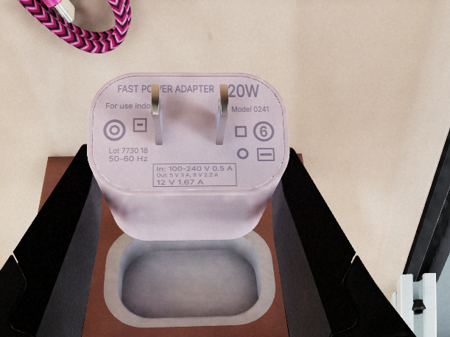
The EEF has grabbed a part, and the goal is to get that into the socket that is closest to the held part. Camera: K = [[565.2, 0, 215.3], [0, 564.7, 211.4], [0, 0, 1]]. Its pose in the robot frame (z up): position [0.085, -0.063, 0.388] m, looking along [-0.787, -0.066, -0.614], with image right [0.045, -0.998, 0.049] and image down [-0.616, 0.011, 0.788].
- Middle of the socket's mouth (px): [189, 272]
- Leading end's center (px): [187, 192]
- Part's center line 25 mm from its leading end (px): [188, 161]
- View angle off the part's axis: 17 deg
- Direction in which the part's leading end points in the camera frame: [-0.05, 0.27, 0.96]
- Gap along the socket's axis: 39.8 mm
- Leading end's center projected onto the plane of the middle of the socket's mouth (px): [188, 267]
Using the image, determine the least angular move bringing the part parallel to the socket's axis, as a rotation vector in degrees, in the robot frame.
[0, 23, 0]
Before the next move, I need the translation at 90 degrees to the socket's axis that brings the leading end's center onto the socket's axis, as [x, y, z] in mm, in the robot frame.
[0.0, -0.3, 2.1]
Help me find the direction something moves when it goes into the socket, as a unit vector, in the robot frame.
[-1.00, -0.01, 0.00]
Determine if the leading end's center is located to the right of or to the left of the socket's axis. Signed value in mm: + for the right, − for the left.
-0.3
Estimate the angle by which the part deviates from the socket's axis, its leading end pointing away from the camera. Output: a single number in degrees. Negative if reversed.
23
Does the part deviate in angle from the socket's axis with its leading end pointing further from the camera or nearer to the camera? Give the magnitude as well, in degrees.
23 deg further
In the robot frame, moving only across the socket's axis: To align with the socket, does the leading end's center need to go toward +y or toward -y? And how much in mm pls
0.3 mm -y
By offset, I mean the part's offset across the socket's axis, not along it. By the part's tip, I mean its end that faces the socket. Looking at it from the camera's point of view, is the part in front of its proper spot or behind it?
behind
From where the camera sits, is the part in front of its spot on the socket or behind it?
behind
